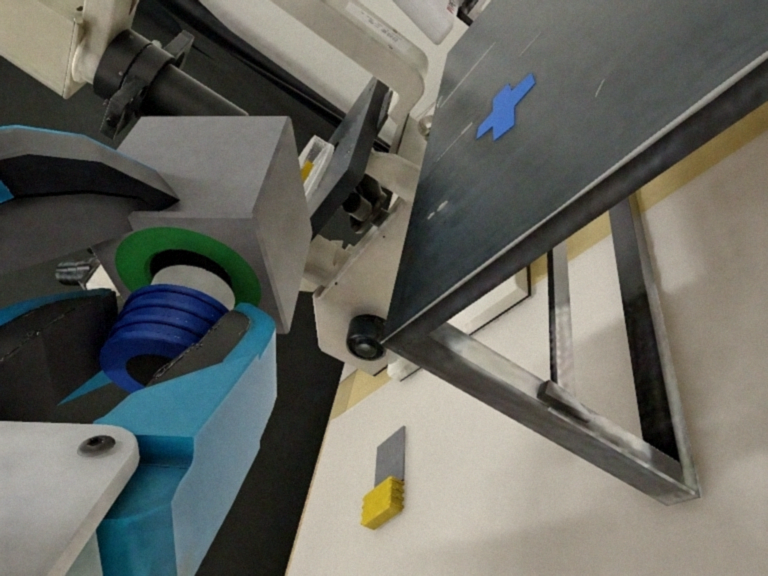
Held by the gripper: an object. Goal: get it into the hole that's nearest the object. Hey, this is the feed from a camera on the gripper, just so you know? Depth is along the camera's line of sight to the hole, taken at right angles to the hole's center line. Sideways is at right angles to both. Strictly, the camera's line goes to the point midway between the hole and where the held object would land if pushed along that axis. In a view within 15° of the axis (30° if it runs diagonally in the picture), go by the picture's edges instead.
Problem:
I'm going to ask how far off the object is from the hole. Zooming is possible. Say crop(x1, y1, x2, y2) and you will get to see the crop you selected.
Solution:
crop(140, 180, 350, 390)
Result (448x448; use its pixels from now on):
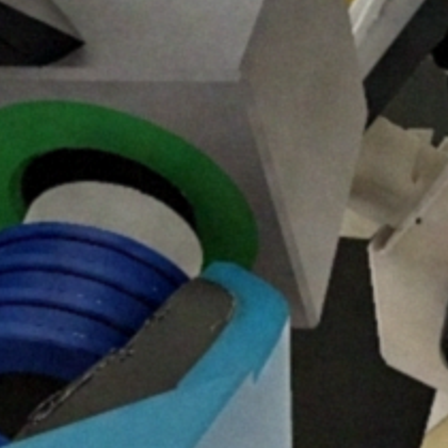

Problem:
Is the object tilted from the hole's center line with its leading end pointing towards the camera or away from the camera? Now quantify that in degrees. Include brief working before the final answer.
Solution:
If it were straight, the object would be seen about 53° from end-on
It's seen about 52° from end-on
Its rear end leans 53 - 52 = 1° towards the camera, so its leading end points away from the camera
Answer: Away, 1°
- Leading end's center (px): [117, 239]
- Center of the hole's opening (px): [105, 215]
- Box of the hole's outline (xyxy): [11, 149, 197, 273]
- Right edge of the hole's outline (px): [193, 247]
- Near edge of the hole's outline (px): [127, 159]
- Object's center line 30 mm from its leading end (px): [64, 369]
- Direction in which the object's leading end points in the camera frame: [0.04, -0.73, 0.68]

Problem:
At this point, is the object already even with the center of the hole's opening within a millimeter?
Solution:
No
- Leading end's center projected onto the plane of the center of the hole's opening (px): [126, 217]
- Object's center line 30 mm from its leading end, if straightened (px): [64, 371]
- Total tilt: 1°
